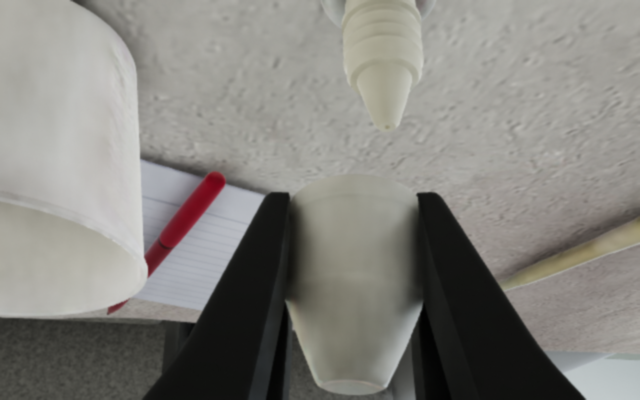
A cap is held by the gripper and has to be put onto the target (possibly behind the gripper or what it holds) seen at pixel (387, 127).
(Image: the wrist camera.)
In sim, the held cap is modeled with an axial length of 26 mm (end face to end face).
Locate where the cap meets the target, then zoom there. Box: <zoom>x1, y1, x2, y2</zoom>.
<zoom>180, 10, 570, 400</zoom>
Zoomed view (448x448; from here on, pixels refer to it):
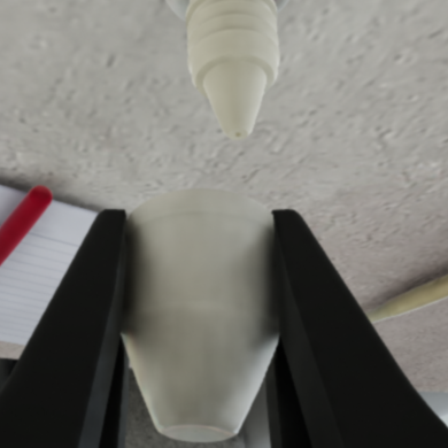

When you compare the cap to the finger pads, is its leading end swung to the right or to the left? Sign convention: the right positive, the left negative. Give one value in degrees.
2

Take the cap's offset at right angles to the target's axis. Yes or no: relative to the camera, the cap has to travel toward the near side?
No

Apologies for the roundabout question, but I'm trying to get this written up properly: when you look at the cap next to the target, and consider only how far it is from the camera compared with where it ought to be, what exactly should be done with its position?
Move it farther from the camera

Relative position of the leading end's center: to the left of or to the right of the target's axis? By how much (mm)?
left, 5.8 mm

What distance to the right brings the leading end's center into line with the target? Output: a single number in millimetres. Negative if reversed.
5.8

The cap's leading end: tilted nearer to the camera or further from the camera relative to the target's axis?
further

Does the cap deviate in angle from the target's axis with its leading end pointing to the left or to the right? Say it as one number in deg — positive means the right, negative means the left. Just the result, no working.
4

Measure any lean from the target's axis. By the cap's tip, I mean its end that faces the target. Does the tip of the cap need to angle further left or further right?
Further left
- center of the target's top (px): [238, 134]
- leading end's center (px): [201, 229]
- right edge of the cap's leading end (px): [279, 228]
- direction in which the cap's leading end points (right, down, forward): [0.05, -0.85, 0.52]
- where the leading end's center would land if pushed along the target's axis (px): [195, 129]
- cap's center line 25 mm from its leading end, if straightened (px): [214, 429]
